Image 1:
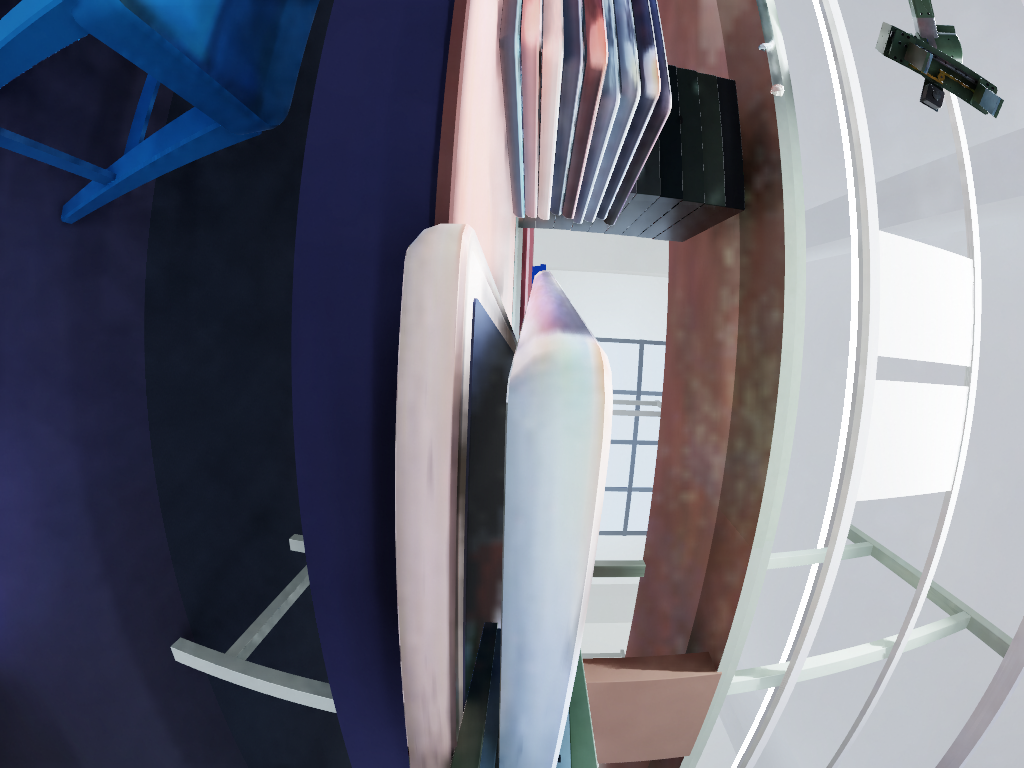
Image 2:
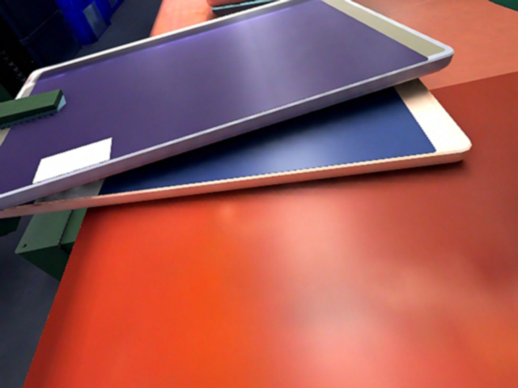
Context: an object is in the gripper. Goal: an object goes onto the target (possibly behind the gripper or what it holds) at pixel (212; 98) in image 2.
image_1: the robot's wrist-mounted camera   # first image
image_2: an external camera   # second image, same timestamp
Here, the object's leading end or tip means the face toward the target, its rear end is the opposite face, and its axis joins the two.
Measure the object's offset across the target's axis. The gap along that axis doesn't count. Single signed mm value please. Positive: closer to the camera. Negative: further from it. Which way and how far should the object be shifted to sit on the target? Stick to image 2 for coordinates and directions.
18.0
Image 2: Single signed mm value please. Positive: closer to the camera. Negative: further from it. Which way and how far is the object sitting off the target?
-18.0
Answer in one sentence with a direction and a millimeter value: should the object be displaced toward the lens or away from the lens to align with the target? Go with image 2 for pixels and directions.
It should be displaced 18.0 mm toward the lens.
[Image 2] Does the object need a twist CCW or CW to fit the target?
It needs a 15.3° twist CW.
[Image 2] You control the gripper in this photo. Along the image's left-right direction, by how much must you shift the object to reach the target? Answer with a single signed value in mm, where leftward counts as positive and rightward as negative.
-3.6 mm
